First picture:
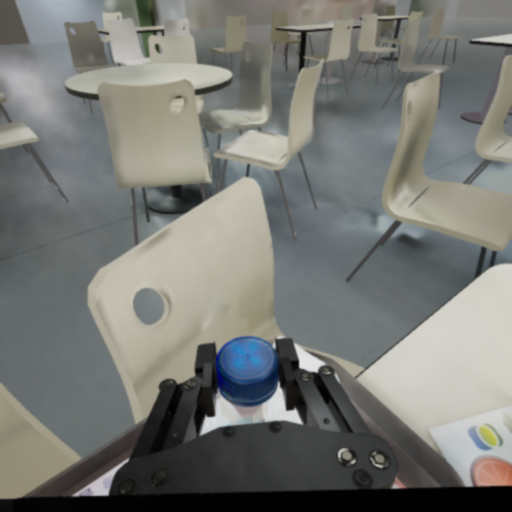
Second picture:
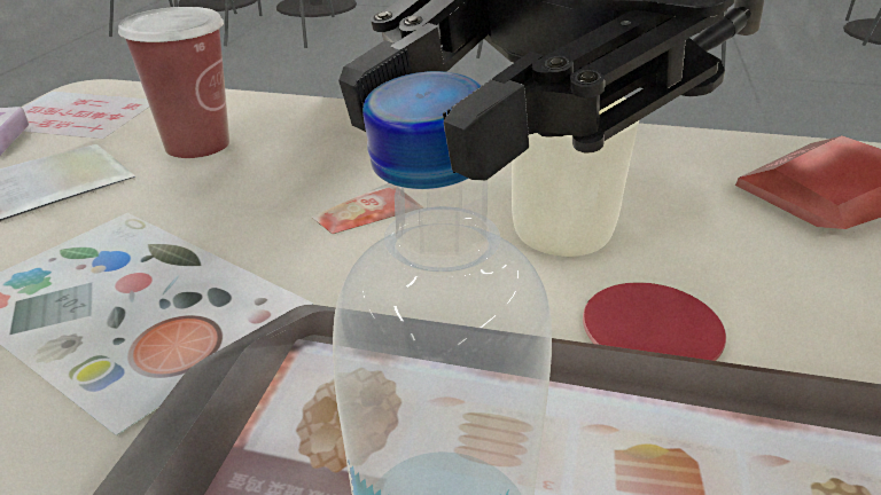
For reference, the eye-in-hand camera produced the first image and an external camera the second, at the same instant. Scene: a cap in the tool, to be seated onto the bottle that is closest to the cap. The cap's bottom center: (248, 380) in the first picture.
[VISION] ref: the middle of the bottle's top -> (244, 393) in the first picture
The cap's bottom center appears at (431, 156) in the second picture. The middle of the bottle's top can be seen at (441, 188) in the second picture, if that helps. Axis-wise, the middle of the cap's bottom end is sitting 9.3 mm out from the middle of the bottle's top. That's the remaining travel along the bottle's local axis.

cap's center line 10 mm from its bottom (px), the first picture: (247, 367)
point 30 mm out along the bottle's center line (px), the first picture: (243, 359)
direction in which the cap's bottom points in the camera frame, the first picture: [0.02, 0.86, 0.52]
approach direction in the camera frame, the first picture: [0.01, 0.79, 0.62]
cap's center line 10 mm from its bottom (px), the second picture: (427, 122)
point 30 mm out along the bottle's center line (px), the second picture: (440, 79)
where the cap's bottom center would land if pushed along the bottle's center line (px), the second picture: (431, 187)
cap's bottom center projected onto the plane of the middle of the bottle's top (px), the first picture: (248, 390)
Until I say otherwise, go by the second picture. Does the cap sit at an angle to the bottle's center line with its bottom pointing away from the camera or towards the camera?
away
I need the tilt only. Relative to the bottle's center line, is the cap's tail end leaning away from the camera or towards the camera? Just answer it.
towards
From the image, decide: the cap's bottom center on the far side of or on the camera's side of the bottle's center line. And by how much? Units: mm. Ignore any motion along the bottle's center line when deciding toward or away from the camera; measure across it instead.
0.3 mm to the far side
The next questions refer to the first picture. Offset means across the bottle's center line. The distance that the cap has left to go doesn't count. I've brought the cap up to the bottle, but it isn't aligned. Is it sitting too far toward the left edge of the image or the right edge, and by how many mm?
The right edge, 2.0 mm
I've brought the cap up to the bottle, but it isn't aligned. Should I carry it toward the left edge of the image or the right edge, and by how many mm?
The left edge, 2.0 mm
